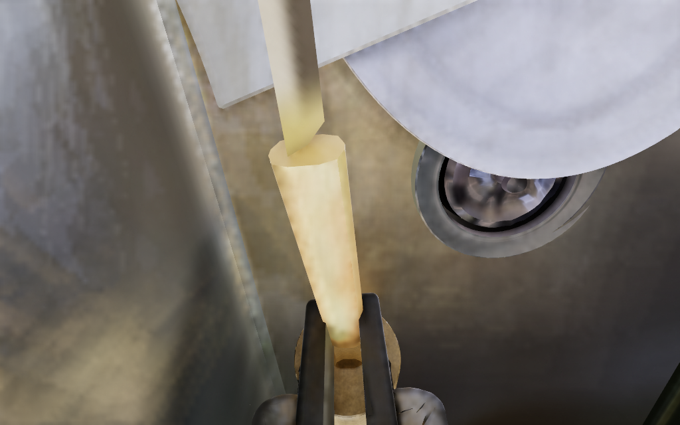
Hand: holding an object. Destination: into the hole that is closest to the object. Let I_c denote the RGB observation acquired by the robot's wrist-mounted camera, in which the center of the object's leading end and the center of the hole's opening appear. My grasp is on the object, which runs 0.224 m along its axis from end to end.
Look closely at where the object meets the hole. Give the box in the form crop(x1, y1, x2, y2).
crop(240, 235, 430, 425)
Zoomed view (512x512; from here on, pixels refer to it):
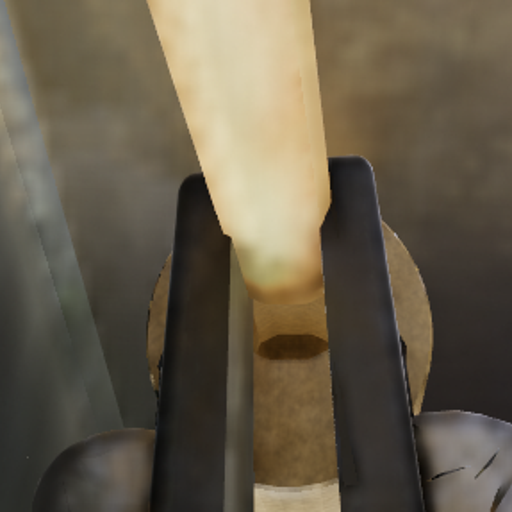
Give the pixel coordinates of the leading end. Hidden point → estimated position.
(286, 263)
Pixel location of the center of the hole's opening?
(287, 316)
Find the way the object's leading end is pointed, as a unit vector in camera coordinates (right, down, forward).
[0.09, 0.73, 0.68]
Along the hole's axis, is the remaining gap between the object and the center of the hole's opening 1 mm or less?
no
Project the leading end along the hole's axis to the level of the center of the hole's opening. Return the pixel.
(297, 338)
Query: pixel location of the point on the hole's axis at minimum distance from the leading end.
(275, 238)
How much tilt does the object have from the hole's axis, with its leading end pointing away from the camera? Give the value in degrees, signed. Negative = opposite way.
-1.1
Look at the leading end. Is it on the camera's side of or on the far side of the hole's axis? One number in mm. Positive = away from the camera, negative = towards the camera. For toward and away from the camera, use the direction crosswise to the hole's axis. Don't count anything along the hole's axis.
-3.4
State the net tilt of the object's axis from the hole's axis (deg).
1.2°
